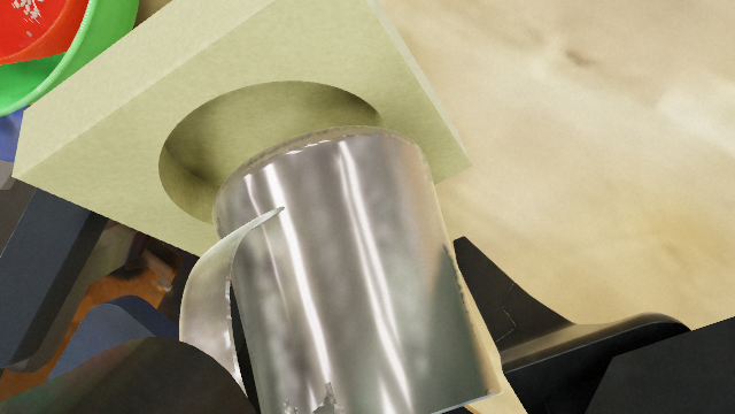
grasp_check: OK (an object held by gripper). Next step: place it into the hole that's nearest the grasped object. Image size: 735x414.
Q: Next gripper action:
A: Swing the object's back end 3° left and 9° toward the camera, pivoting on its leading end. Move the object 12 mm left and 5 mm toward the camera. Then guide it straight in.
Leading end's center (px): x=319, y=181
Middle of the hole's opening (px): x=281, y=169
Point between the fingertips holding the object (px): x=352, y=297
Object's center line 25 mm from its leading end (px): x=338, y=244
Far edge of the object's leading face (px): x=324, y=220
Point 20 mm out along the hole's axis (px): x=290, y=215
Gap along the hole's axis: 5 mm
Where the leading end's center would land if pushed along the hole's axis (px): x=316, y=170
